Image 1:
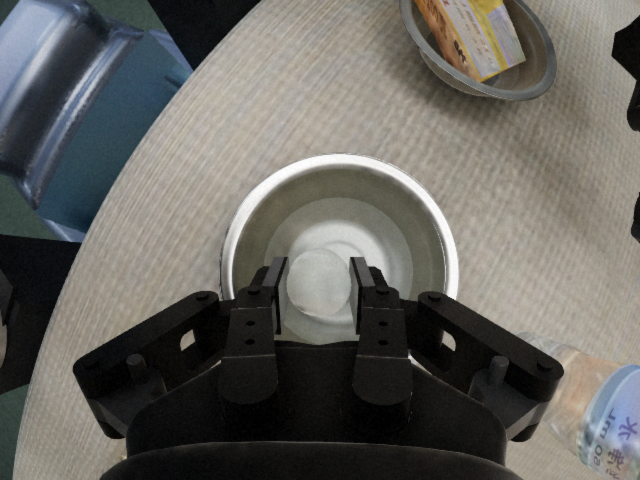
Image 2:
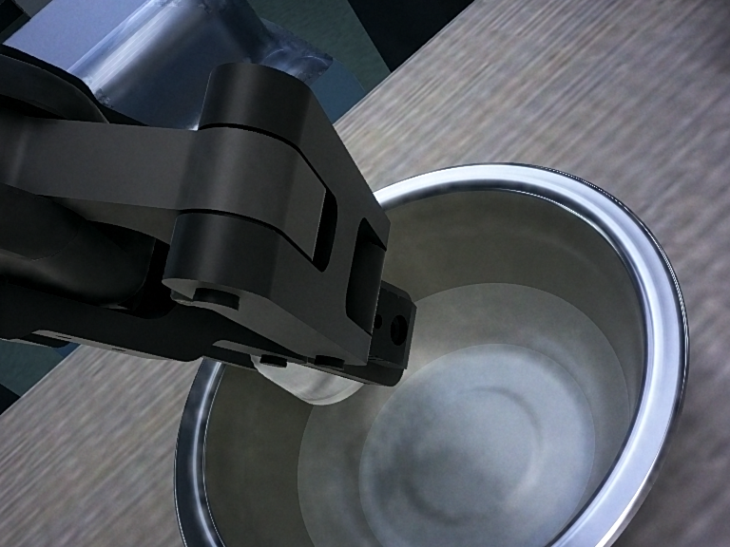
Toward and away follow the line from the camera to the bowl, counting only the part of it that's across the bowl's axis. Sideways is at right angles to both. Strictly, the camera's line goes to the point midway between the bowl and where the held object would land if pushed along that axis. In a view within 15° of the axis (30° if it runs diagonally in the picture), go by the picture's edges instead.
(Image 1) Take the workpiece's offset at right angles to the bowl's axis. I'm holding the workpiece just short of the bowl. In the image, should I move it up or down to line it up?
up
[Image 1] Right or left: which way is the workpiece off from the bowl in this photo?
It's off to the left.
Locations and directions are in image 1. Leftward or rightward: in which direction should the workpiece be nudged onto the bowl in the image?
Rightward
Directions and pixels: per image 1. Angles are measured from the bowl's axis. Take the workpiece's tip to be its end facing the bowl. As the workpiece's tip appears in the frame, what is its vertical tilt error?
Tip tilted up
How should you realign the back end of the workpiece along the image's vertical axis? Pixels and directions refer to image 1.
Tilt it up
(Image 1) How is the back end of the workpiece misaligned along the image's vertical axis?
Tilted down
